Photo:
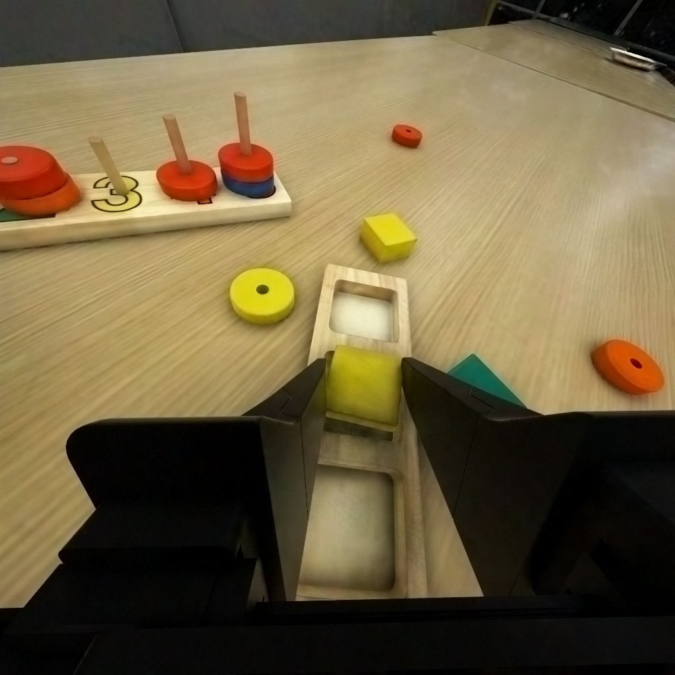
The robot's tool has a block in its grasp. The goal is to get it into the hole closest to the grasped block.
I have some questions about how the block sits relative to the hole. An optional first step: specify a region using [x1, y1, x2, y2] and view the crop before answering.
[260, 300, 450, 490]
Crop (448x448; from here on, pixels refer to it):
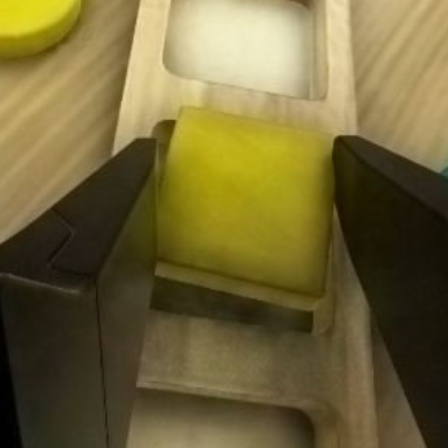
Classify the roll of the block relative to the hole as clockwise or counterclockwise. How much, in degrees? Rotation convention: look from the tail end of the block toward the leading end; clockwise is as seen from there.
Clockwise, 7°
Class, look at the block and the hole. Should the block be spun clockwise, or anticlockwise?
anticlockwise
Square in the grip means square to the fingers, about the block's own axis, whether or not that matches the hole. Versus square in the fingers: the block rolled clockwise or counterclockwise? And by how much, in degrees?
Clockwise, 14°
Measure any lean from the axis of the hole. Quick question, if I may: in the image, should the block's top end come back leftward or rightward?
It should come back 9° rightward.
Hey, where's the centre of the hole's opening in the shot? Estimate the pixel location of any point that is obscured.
(237, 218)
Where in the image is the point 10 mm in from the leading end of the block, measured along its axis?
(245, 192)
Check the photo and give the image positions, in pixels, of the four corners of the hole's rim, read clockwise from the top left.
(152, 116), (330, 146), (336, 337), (123, 306)
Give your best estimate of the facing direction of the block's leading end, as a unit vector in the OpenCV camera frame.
[-0.01, 0.55, 0.83]
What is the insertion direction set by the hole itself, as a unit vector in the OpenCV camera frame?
[-0.16, 0.52, 0.84]
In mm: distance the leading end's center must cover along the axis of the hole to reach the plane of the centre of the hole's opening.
3.1 mm
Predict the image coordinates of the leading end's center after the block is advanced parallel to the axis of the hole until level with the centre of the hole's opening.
(237, 218)
